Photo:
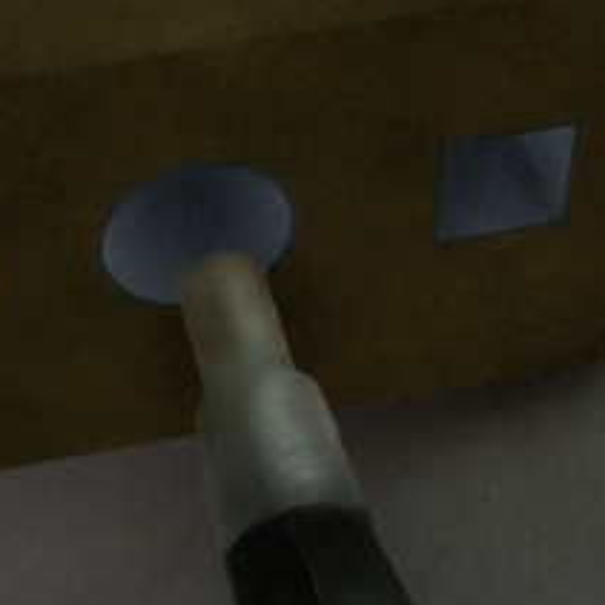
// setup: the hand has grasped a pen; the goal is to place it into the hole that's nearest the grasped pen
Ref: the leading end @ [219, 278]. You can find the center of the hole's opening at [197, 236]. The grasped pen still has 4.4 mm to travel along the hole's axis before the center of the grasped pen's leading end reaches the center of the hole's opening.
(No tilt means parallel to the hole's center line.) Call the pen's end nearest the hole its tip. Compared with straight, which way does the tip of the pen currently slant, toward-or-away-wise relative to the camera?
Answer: Toward the camera
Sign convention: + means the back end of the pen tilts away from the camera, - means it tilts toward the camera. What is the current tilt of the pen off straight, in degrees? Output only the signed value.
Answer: +4.0
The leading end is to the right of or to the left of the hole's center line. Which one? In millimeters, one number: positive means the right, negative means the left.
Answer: 0.6
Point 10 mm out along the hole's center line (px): [228, 339]
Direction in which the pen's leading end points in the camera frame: [-0.23, -0.73, 0.64]
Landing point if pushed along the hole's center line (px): [205, 233]
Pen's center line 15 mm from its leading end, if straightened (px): [268, 444]
